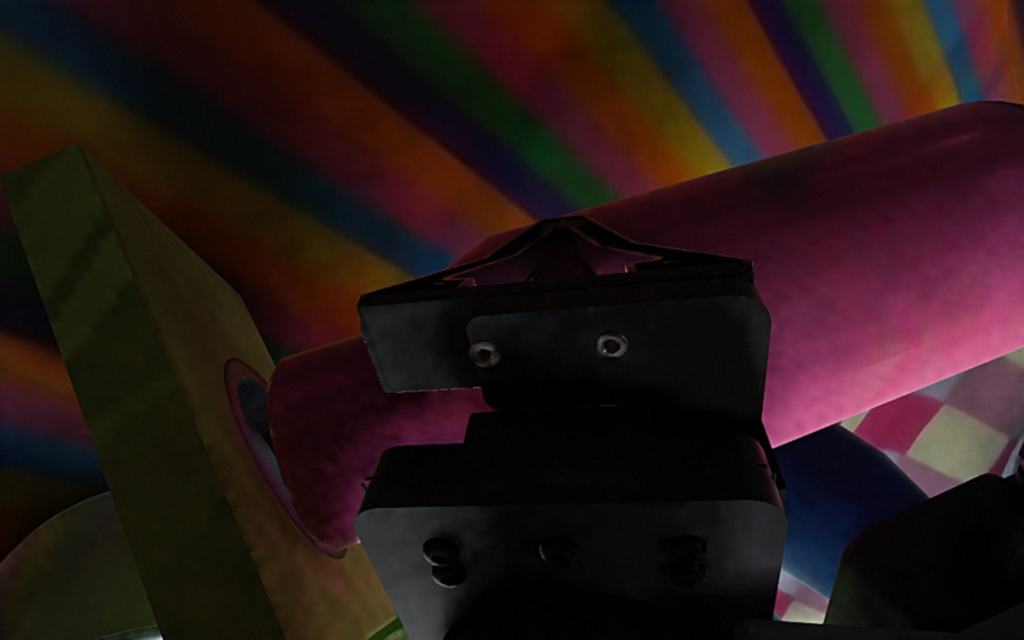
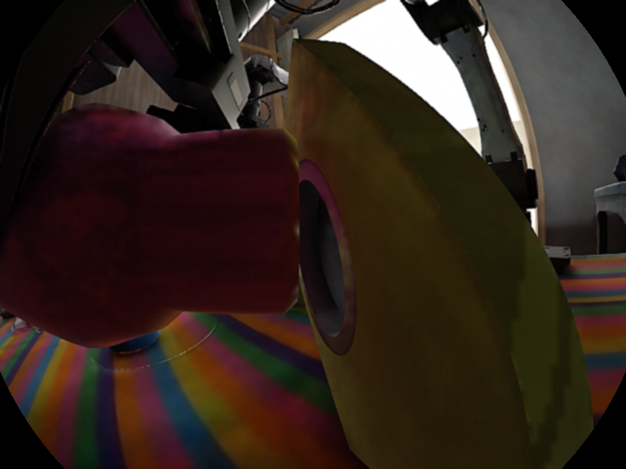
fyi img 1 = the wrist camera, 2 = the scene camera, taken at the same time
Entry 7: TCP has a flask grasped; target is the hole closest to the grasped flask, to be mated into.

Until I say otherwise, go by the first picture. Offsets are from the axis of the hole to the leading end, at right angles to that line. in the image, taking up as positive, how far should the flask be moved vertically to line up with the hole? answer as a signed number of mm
+1.7 mm
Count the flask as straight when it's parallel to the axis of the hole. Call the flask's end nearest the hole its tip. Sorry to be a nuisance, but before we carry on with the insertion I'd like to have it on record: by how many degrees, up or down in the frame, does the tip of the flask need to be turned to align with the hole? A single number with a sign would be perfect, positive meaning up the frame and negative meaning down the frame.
-12°
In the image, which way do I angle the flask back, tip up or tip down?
Tip down
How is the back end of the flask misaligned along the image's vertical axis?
Tilted down
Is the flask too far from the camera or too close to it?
Too close to the camera, by 18.5 mm.
